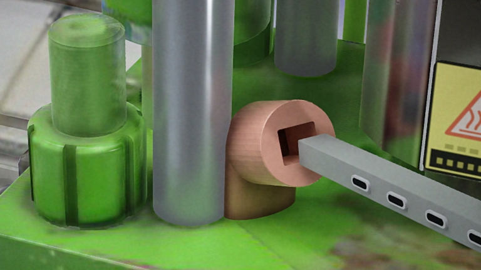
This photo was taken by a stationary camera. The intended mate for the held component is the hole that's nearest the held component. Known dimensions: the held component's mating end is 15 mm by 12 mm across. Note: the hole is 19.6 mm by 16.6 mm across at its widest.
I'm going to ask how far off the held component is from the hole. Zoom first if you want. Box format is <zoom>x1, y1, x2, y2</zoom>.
<zoom>250, 100, 380, 230</zoom>
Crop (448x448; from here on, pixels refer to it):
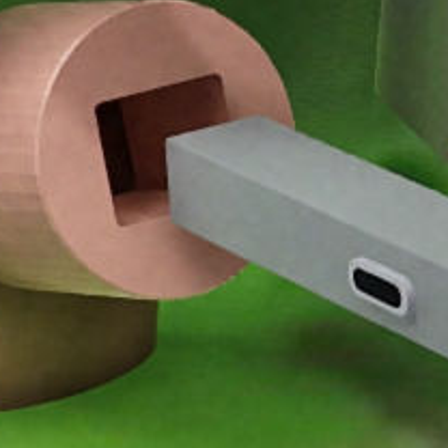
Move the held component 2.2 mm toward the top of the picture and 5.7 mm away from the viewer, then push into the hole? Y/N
No. That move goes the wrong way. Tilt the held component's back end 13° toward the top of the picture and 2° toward the viewer, pivoting on its leading end. Shift the held component 2.2 mm toward the top of the picture and 5.7 mm toward the viewer. Then slide it straight in.
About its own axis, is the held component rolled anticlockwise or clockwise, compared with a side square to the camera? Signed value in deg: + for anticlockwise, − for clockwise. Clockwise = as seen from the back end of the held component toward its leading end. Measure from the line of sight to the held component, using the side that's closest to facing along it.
+34
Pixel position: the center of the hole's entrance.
[169, 149]
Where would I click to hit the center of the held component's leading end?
[214, 168]
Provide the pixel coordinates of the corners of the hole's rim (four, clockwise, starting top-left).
[93, 104], [220, 71], [243, 194], [117, 228]
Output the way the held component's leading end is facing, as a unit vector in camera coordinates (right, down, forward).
[-0.47, -0.23, 0.85]
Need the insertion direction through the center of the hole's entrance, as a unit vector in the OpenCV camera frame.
[-0.46, -0.01, 0.89]
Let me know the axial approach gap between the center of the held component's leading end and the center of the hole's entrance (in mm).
2.2 mm
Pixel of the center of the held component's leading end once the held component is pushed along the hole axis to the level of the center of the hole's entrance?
[206, 167]
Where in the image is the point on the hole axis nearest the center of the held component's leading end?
[177, 149]
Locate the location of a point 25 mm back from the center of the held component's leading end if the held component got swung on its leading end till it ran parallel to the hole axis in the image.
[315, 171]
